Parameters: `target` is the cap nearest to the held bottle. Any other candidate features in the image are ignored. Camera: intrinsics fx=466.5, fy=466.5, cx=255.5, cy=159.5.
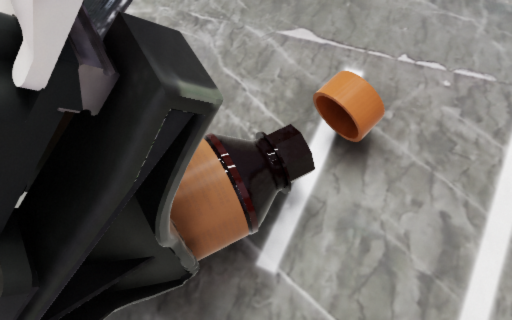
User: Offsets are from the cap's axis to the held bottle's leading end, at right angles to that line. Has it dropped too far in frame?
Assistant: No
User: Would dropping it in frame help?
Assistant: Yes
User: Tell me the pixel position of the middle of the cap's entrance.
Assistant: [336, 117]
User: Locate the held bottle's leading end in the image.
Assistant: [300, 148]
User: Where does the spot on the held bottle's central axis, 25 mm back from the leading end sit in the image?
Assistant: [248, 174]
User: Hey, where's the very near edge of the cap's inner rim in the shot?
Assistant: [344, 109]
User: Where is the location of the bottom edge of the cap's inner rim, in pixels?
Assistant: [356, 137]
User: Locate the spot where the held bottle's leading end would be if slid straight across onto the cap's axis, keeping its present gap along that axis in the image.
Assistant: [301, 150]
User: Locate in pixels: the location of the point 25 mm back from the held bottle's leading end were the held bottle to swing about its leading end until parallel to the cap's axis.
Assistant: [258, 189]
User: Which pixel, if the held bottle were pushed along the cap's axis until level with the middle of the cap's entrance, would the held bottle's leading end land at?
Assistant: [336, 115]
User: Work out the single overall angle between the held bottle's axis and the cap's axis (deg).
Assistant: 17.3°
